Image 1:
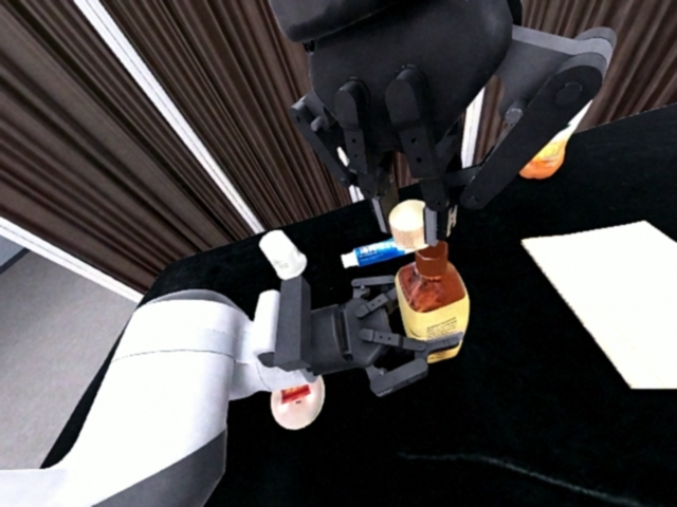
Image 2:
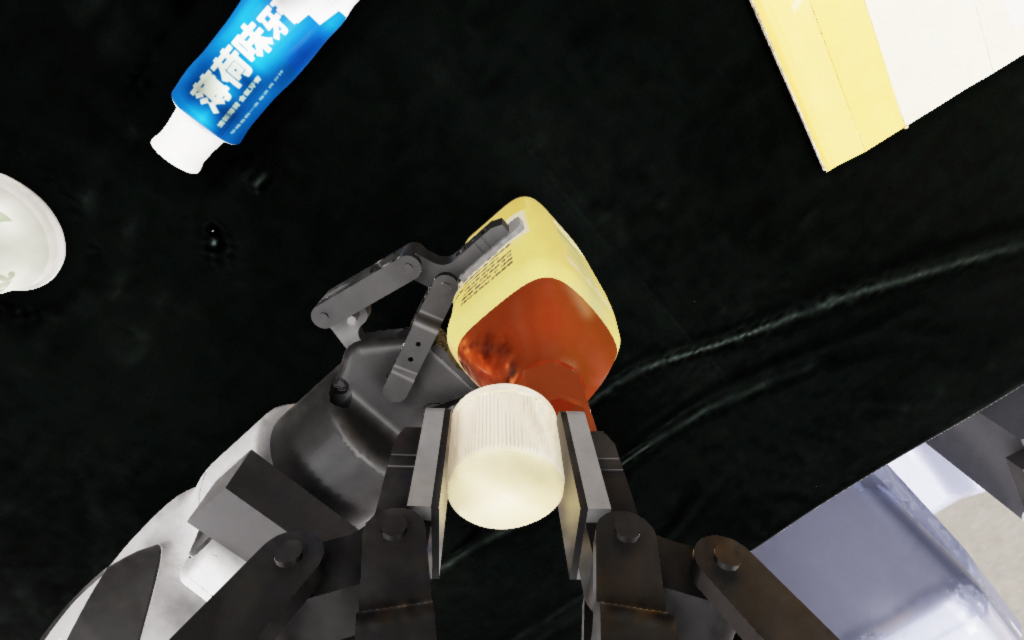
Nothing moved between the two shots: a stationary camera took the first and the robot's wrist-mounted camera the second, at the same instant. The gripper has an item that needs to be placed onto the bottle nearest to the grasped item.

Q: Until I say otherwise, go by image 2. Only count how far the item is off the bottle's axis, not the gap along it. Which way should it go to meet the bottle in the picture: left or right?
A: Right
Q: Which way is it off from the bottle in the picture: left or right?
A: Left
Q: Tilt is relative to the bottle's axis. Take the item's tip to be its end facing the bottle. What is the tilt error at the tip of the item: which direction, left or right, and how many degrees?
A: Right, 2°
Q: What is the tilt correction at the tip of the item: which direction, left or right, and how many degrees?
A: Left, 2°
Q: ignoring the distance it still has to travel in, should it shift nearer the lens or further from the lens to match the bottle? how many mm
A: further from the lens, 6.9 mm
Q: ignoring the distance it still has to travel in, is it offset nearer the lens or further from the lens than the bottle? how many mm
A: nearer the lens, 6.9 mm
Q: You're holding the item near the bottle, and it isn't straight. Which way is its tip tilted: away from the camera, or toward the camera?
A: toward
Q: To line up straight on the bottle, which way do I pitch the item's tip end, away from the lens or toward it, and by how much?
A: Away from the lens, 8°
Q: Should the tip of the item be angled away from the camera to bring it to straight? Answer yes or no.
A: yes
